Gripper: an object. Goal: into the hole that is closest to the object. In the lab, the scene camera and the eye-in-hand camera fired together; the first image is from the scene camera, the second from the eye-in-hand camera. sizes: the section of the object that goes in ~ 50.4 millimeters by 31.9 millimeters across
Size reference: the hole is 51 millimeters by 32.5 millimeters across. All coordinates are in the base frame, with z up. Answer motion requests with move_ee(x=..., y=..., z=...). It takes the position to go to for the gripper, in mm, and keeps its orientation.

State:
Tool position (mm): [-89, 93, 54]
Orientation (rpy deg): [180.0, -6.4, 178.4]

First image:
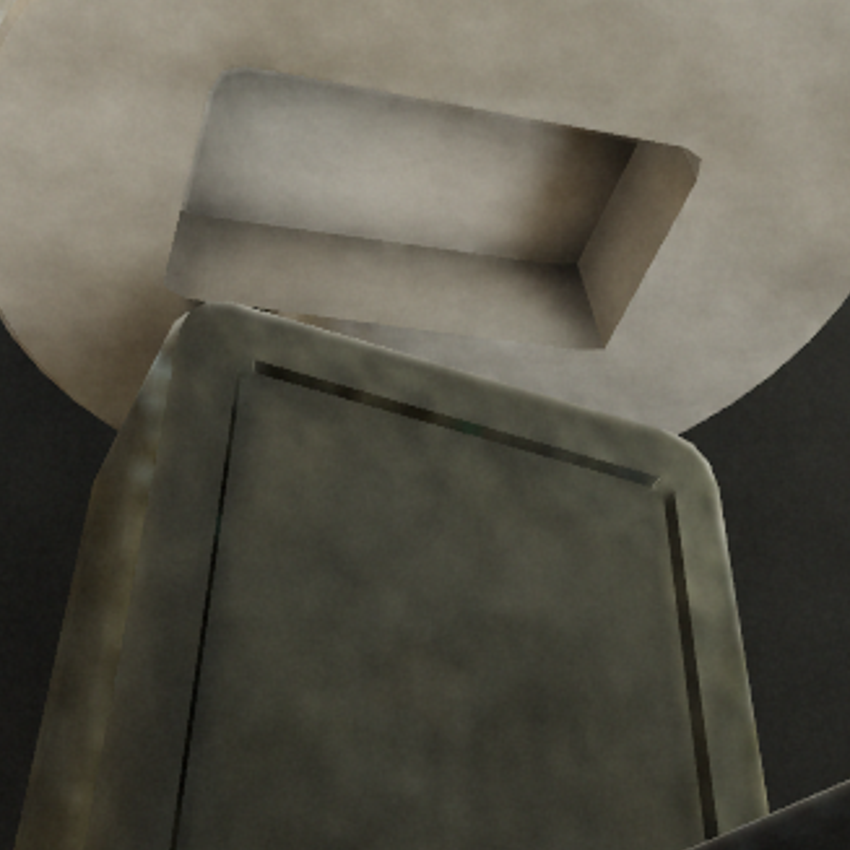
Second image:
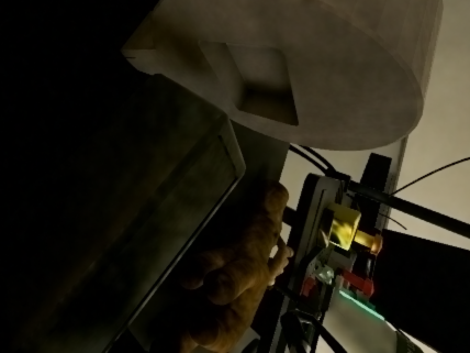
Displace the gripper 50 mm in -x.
move_ee(x=-139, y=93, z=54)

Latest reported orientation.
[180.0, -6.4, 178.4]
